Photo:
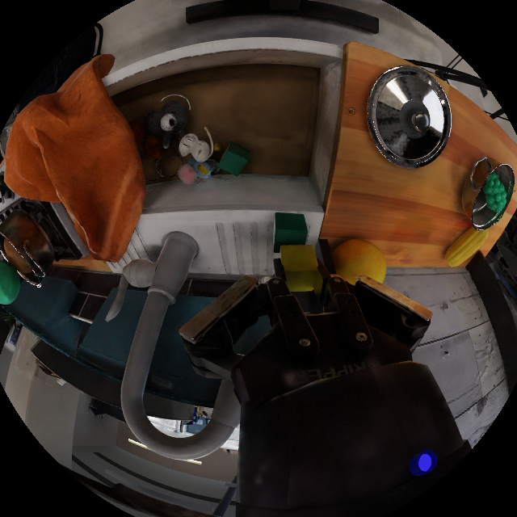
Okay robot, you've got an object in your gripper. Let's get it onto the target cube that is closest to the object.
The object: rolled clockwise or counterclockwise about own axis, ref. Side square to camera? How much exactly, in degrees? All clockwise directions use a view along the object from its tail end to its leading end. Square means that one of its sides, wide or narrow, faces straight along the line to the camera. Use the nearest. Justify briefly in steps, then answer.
Across its leading end, its midline runs from (279, 256) to (310, 255)
Square to the camera, that would run from (279, 258) to (311, 253)
So it's rolled about 12° clockwise
=> clockwise, 12°
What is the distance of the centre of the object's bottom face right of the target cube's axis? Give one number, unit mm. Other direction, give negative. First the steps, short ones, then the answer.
Leading end at (295, 256), target cube at (290, 243)
Gap along the axis ≈ 10.8 mm
Pushed straight on, it lands at (294, 247)
Its miss has a component of 3.5 px right
Scale that way ≈ 1.06 px/mm
Offset = 3.5 / 1.06 = 3.3 mm
=> 3.3
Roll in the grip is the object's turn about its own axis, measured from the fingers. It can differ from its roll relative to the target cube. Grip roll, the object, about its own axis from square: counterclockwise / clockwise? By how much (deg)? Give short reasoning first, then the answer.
Across its leading end, its midline runs from (279, 256) to (310, 255)
Square in the fingers, that would run from (279, 256) to (310, 256)
So it's rolled about 1° counterclockwise
=> counterclockwise, 1°
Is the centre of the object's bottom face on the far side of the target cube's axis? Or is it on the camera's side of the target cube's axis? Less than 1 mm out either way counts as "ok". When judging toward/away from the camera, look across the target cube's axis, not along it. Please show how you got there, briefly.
Leading end at (295, 256), target cube at (290, 243)
Gap along the axis ≈ 10.8 mm
Pushed straight on, it lands at (294, 247)
Its miss has a component of 4.8 px away from the camera
Scale that way ≈ 0.77 px/mm
Offset = 4.8 / 0.77 = 6.2 mm
=> far side
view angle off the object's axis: 48°
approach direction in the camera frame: [0.04, -0.74, 0.67]
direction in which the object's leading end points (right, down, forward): [0.01, -0.74, 0.67]
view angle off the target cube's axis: 43°
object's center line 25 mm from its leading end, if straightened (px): (297, 278)
